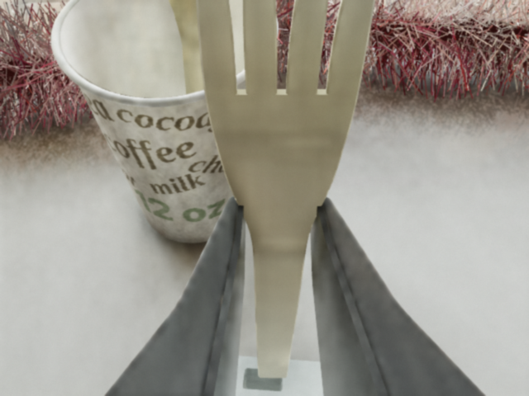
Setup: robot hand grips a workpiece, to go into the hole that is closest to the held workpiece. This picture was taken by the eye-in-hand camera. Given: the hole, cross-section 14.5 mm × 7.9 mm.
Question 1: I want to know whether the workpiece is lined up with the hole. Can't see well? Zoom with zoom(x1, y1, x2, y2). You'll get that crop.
zoom(220, 286, 330, 396)
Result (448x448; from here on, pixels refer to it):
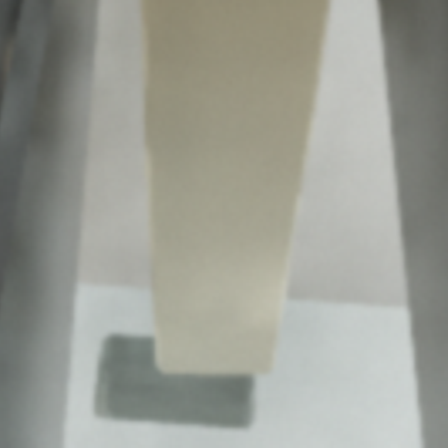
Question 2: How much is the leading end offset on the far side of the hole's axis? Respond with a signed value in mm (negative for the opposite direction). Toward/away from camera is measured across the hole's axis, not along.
-5
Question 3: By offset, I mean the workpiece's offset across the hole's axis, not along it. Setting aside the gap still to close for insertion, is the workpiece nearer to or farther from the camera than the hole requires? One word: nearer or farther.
nearer
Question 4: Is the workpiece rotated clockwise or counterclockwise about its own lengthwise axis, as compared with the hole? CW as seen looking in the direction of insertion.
Counterclockwise
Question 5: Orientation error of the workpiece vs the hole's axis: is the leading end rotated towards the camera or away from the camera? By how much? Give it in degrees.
Away, 2°
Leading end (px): [215, 355]
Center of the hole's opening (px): [176, 380]
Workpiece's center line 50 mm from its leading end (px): [225, 112]
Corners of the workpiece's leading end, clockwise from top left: [157, 336], [273, 336], [274, 374], [156, 374]
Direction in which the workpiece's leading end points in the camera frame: [0.00, 0.58, 0.82]
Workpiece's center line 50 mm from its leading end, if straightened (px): [226, 88]
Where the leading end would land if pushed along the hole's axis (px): [212, 431]
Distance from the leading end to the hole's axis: 6 mm
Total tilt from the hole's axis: 2°
